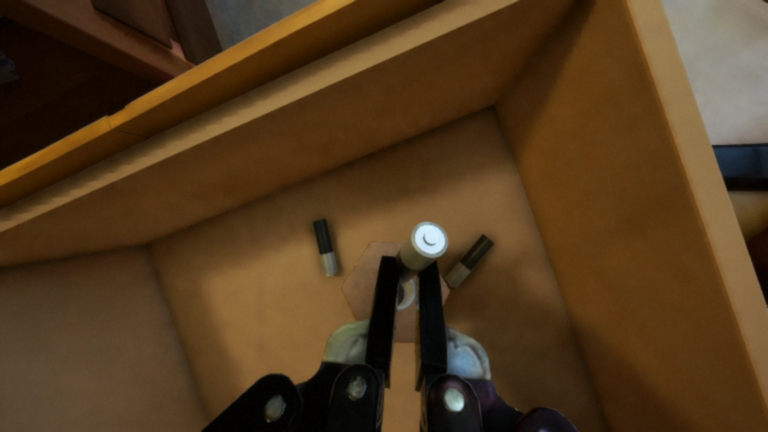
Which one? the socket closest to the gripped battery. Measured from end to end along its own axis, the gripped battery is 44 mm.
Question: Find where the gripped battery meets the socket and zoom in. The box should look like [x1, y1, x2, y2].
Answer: [330, 230, 430, 330]
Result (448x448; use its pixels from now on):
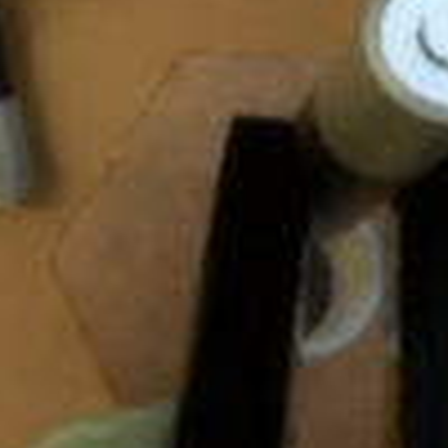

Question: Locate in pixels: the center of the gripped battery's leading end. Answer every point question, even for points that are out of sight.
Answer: [315, 185]

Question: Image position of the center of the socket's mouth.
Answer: [297, 265]

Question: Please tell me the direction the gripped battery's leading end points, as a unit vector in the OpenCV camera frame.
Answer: [-0.14, 0.40, 0.91]

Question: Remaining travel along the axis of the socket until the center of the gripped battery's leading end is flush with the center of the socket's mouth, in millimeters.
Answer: Hard to tell from nearly end-on: probably 6 to 20 mm. A side view would help.

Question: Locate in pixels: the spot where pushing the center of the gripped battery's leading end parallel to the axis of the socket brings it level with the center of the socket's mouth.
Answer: [287, 211]

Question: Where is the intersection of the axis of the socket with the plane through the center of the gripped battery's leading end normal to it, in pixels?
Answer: [328, 247]

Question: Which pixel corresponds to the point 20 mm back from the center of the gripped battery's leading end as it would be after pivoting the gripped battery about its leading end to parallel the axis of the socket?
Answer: [359, 145]

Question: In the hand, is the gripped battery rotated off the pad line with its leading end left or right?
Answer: Left

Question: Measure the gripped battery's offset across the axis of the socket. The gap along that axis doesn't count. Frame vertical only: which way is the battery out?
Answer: Toward the top

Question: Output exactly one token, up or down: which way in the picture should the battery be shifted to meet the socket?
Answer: down

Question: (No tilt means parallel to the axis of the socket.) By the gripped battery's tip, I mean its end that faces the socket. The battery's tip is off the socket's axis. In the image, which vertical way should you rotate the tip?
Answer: Up

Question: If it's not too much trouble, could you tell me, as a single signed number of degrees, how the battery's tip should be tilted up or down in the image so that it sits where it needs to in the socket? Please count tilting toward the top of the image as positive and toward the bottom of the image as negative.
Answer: +3°

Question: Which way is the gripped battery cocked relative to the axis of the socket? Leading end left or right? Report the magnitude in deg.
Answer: Left, 1 degree
